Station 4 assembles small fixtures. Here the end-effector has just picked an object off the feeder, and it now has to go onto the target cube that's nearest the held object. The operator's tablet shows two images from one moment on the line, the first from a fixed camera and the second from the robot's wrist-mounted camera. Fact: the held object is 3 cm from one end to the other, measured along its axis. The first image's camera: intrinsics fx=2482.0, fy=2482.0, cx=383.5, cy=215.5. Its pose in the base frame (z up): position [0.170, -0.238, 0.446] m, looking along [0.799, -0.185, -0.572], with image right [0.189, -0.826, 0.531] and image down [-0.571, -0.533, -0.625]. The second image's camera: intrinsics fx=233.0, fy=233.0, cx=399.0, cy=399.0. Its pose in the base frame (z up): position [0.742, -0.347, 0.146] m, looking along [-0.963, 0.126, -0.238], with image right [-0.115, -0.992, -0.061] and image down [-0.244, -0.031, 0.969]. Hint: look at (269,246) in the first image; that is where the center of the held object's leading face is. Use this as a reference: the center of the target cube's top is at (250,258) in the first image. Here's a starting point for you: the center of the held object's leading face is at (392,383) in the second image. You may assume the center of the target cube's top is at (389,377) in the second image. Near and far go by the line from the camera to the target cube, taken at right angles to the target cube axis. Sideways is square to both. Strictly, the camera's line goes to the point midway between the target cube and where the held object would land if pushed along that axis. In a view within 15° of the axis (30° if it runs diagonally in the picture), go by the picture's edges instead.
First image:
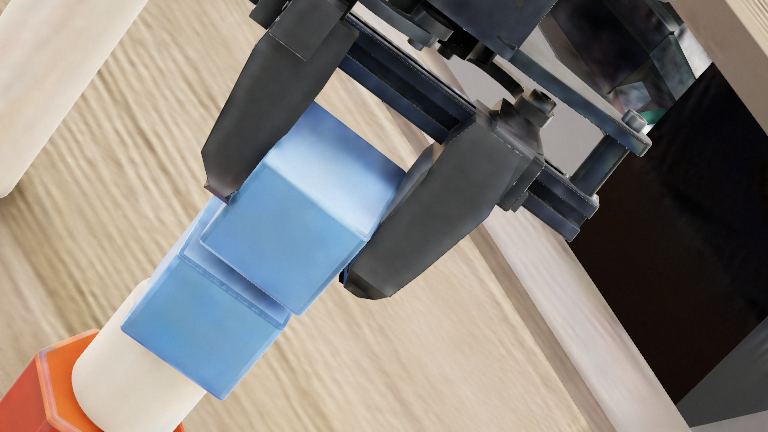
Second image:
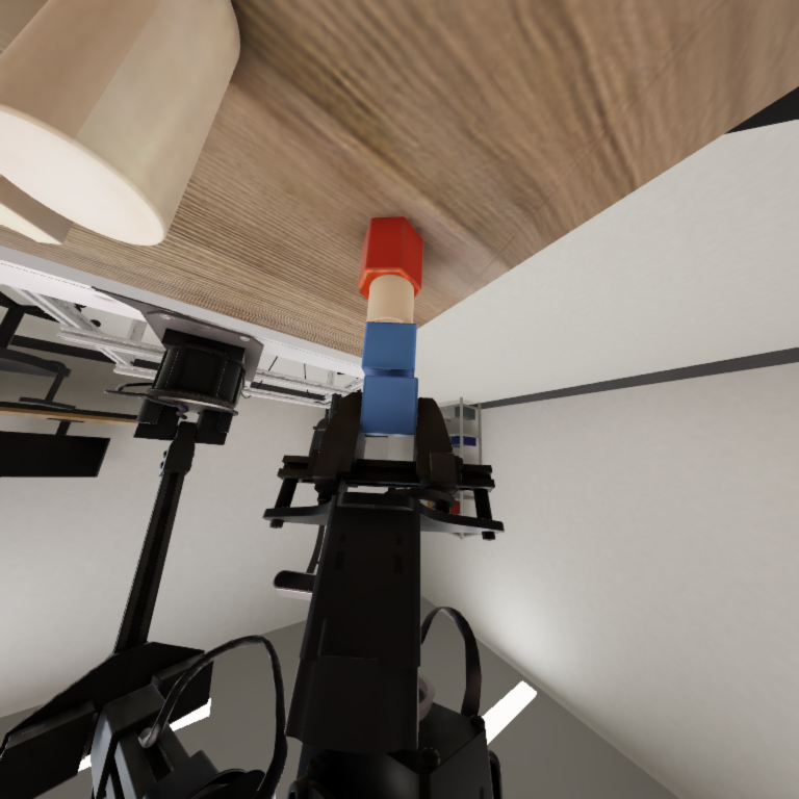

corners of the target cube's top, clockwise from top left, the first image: (217,188), (320,263), (285,330), (176,252)
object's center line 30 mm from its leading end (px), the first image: (338,166)
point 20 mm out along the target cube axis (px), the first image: (295,203)
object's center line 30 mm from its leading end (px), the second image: (389,434)
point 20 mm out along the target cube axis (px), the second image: (386,410)
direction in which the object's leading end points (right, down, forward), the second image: [0.05, -0.98, 0.20]
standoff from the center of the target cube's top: 4.2 mm
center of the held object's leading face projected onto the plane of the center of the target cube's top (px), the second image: (392,376)
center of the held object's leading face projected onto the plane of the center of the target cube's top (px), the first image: (260,257)
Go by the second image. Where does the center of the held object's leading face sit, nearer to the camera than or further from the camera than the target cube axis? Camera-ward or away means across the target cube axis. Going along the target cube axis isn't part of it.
nearer
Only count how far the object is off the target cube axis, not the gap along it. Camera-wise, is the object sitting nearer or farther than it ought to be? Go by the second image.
nearer
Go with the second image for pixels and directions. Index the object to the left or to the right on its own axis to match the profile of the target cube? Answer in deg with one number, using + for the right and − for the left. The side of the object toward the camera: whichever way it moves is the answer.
-2
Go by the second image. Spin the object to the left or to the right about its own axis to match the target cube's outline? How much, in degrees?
left, 2 degrees
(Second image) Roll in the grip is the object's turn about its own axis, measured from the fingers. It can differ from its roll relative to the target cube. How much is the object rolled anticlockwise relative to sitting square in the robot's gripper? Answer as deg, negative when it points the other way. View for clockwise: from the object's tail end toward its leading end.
-1
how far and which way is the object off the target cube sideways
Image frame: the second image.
1.8 mm right
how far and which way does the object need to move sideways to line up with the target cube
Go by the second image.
1.8 mm left
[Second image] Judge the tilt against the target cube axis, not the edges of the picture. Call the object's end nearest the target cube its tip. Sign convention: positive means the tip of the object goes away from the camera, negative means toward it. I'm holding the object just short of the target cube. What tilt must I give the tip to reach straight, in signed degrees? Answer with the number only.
2
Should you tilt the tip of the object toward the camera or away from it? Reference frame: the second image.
away
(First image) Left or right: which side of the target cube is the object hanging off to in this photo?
right
